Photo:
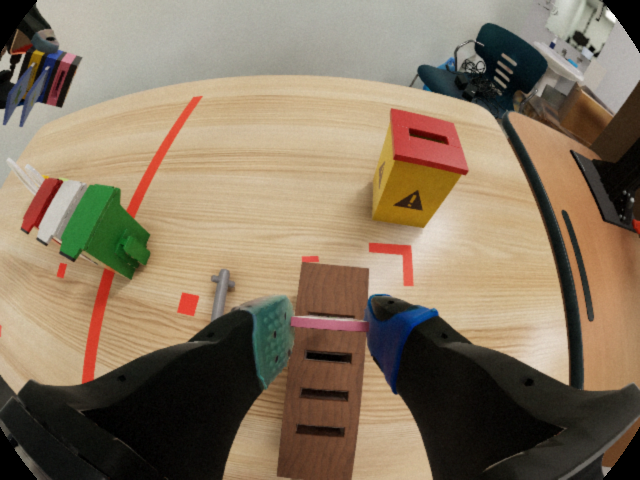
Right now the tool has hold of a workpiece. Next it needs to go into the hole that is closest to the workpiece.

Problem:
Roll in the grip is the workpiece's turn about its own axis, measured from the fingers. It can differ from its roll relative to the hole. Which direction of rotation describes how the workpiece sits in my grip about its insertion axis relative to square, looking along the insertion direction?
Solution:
Clockwise
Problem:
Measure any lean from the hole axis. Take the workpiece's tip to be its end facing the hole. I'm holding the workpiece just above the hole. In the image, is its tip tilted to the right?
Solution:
Yes
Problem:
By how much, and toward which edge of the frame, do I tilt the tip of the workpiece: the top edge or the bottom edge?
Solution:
10° toward the bottom edge
